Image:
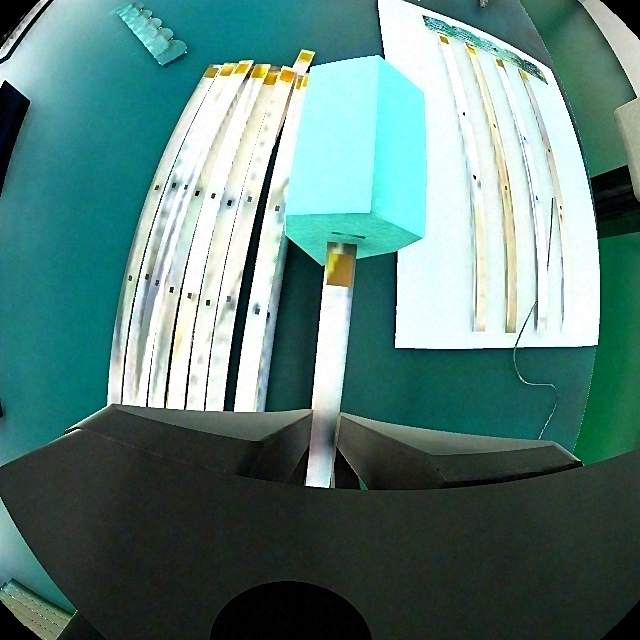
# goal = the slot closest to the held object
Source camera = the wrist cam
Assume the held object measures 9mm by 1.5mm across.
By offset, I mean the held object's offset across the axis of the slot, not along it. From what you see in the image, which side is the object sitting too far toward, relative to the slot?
The left
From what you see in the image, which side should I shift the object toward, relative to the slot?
The right
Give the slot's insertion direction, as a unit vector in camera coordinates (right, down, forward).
[0.11, -0.99, -0.03]
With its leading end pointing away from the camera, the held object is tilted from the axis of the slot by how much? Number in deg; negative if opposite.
-5
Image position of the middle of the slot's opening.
[349, 235]
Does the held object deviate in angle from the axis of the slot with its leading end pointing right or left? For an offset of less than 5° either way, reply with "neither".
neither
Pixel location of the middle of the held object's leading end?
[342, 243]
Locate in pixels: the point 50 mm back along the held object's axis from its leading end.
[326, 402]
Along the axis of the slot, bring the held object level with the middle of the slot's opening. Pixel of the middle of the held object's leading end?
[342, 239]
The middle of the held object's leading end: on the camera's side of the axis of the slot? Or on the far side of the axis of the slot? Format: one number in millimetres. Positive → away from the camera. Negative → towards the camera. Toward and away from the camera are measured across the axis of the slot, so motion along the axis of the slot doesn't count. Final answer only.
6
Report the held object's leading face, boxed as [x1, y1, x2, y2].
[327, 241, 357, 245]
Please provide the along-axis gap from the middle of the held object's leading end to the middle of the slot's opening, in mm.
1 mm
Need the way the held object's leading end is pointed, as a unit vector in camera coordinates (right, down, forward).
[0.09, -0.99, -0.12]
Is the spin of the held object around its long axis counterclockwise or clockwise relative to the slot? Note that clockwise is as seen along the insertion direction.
counterclockwise
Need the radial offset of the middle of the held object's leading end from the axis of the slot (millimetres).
6 mm
